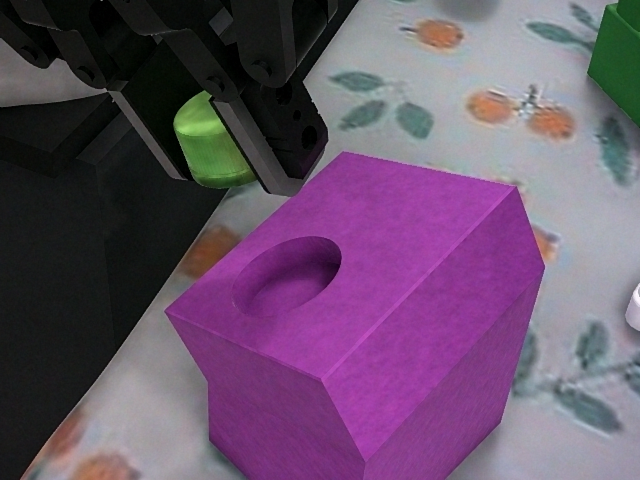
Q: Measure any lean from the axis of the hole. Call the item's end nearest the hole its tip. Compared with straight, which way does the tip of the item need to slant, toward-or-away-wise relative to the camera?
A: Toward the camera
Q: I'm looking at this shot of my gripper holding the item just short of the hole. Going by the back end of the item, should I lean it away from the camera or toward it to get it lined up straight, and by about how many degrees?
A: Away from the camera, 2°
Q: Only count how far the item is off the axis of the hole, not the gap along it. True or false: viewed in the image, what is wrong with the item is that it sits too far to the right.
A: True
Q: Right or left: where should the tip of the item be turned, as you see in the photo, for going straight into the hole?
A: right
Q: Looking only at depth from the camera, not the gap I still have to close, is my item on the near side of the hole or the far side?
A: It's on the far side.
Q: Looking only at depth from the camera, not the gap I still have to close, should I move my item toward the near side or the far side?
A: Toward the near side.
